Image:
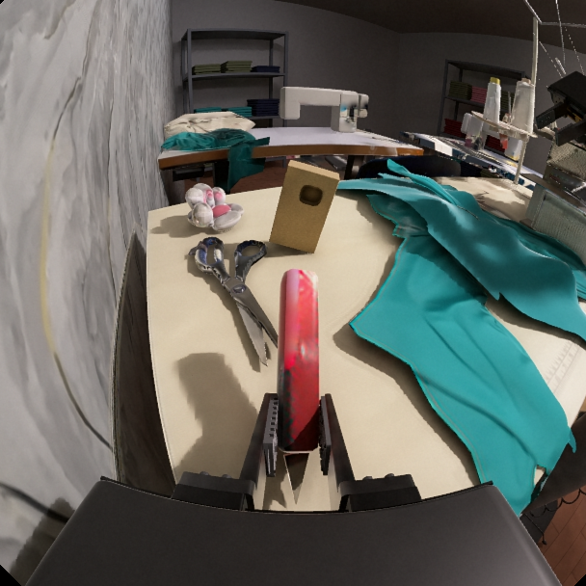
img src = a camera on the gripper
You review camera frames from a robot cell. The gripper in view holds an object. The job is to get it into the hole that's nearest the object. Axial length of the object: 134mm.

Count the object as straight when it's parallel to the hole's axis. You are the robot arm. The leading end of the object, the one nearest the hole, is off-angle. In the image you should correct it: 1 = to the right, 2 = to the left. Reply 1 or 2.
1

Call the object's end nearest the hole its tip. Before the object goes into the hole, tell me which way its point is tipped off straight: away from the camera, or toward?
Toward

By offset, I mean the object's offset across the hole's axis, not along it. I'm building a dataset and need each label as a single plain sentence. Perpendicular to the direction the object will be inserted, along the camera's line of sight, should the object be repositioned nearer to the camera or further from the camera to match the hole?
It should be repositioned nearer to the camera.
